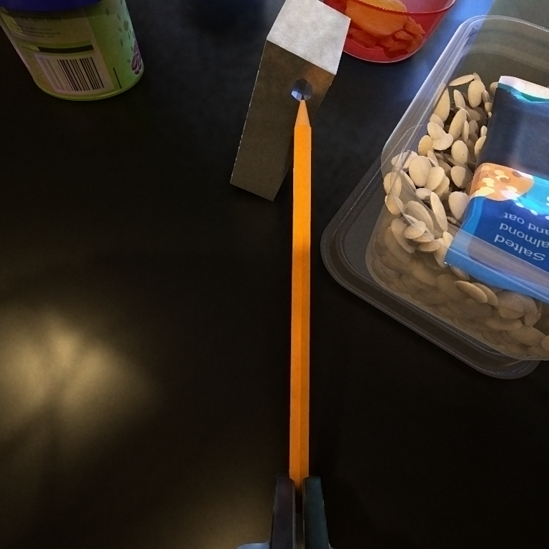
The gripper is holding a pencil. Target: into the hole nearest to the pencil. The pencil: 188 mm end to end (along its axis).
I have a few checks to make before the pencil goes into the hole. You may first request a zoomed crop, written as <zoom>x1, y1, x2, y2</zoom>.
<zoom>240, 40, 360, 160</zoom>
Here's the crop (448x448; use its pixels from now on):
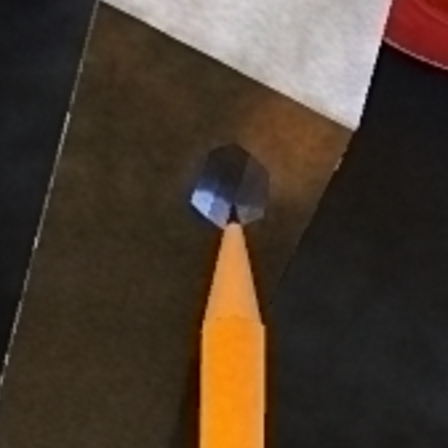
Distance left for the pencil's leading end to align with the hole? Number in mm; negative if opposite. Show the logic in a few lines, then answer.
Leading end at (233, 204), hole at (229, 187)
Gap along the axis ≈ 2.8 mm
Pushed straight in, it lands at (238, 190)
Its miss has a component of 9.2 px right
Scale that way ≈ 8.69 px/mm
Offset = 9.2 / 8.69 = 1.1 mm
Final answer: 1.1
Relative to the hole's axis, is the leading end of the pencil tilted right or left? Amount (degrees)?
17° left
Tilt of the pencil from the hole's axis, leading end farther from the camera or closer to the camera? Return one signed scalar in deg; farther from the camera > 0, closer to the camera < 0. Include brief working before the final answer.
Leading end at (233, 204)
20 mm back along its center line: (231, 369)
If it were straight, that would be at (196, 314)
The difference has a component of 48.8 px farther from the camera
At about 8.04 px/mm, that's 48.8 / 8.04 = 6.1 mm
Its back end leans asin(6.1 / 20) = 18° that way, so its leading end points closer to the camera
Final answer: -18
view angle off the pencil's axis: 52°
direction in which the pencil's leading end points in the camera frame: [0.02, -0.99, 0.10]
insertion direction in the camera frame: [0.24, -0.86, 0.45]
